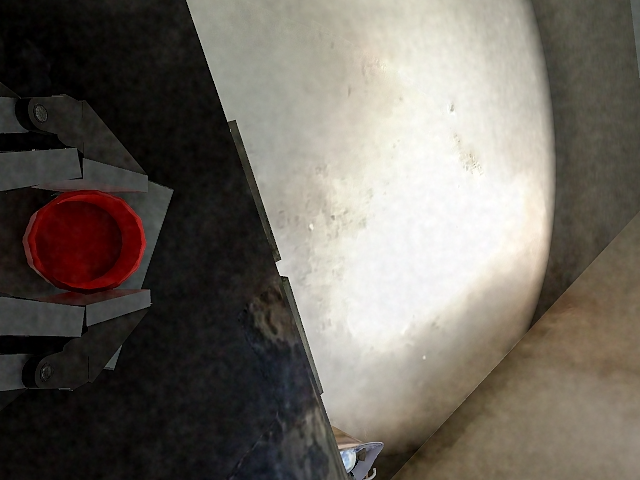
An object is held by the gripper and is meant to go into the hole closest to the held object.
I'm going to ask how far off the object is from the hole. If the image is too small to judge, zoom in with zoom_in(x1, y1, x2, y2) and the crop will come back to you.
zoom_in(0, 150, 240, 390)
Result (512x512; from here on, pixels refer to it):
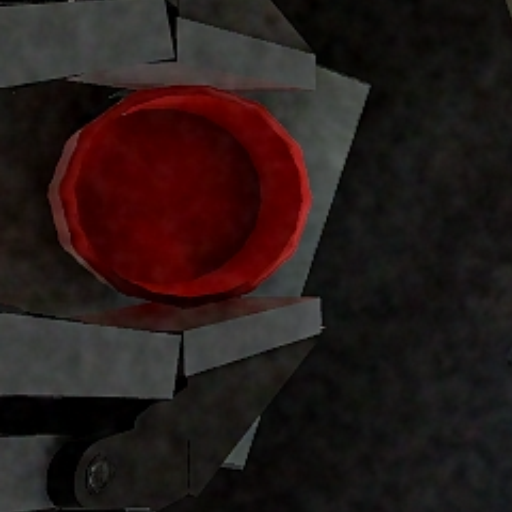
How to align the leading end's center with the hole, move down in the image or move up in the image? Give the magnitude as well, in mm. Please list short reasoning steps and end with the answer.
Leading end at (166, 197), hole at (174, 182)
Gap along the axis ≈ 2.7 mm
Pushed straight in, it lands at (163, 197)
Its miss has a component of 14.5 px down in the image
Scale that way ≈ 5.39 px/mm
Offset = 14.5 / 5.39 = 2.7 mm
So: up, 2.7 mm
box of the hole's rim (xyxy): [53, 82, 280, 282]
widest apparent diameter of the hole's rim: 226 px
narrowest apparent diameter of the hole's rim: 197 px
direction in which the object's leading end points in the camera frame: [-0.62, 0.01, 0.79]
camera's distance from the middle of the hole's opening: 19.6 cm
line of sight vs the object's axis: 9°
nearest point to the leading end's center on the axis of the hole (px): (177, 182)
